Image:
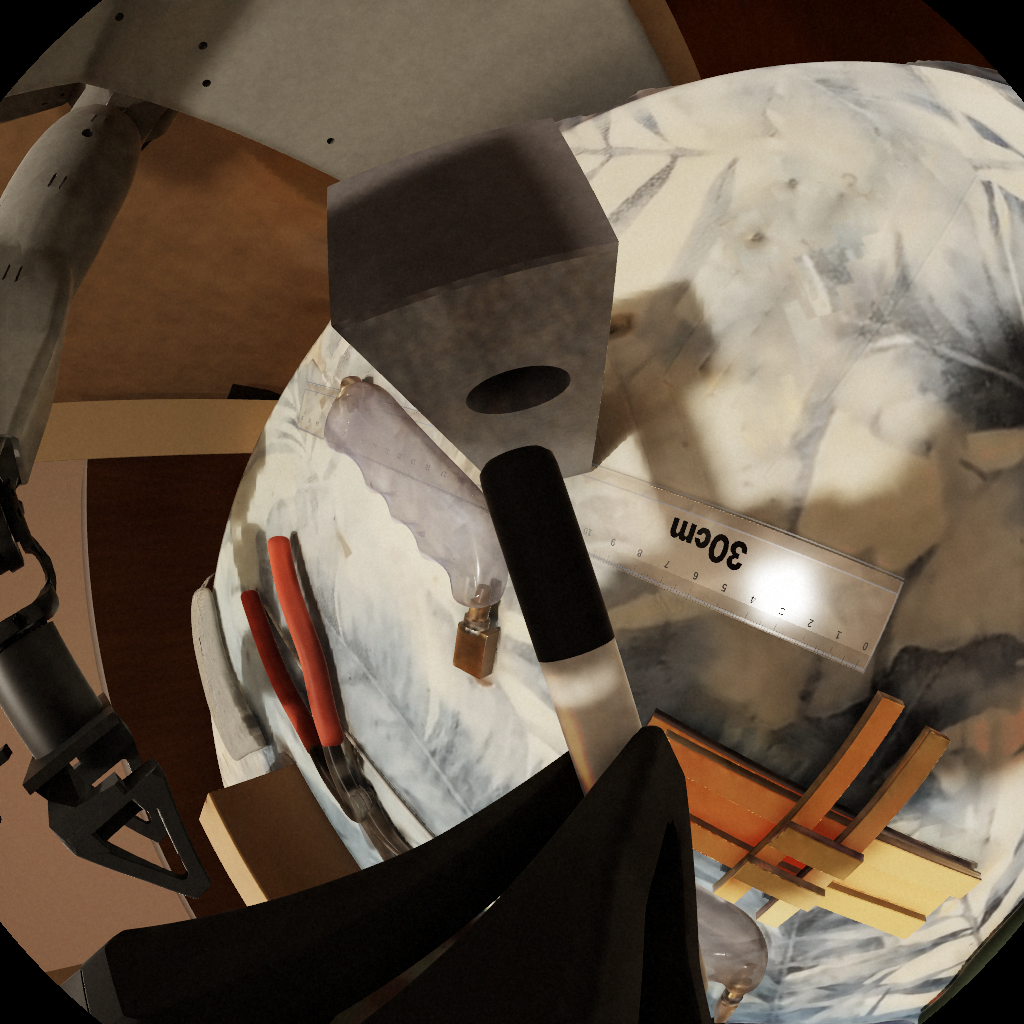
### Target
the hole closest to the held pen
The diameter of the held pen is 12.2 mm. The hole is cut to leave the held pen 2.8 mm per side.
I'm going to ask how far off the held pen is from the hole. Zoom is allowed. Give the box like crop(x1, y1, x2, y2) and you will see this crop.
crop(260, 200, 840, 780)
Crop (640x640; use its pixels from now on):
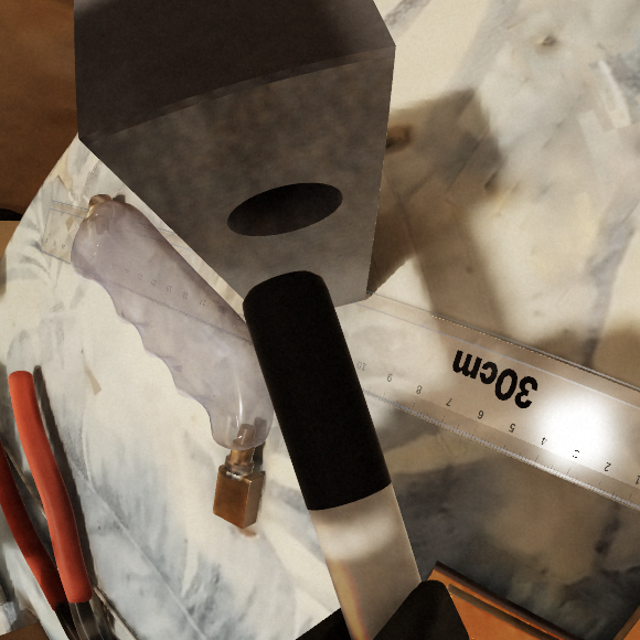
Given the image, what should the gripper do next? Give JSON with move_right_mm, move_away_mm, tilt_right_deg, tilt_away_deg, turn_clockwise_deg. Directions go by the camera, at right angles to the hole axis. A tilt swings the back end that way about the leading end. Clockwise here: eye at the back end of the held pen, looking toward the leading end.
{"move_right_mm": 3.4, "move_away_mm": 2.3, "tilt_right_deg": -5, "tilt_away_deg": 0, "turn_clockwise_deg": 0}
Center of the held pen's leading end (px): (280, 284)
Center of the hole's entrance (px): (285, 211)
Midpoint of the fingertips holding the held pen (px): (407, 617)
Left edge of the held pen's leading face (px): (239, 298)
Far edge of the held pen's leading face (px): (283, 294)
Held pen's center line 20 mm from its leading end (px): (325, 421)
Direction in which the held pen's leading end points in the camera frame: [-0.31, -0.94, 0.15]
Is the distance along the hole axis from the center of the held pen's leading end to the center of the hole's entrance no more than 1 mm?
No
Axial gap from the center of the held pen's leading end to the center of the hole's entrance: 11.5 mm
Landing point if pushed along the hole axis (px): (262, 211)
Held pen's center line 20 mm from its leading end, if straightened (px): (313, 425)
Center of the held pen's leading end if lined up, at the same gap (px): (303, 283)
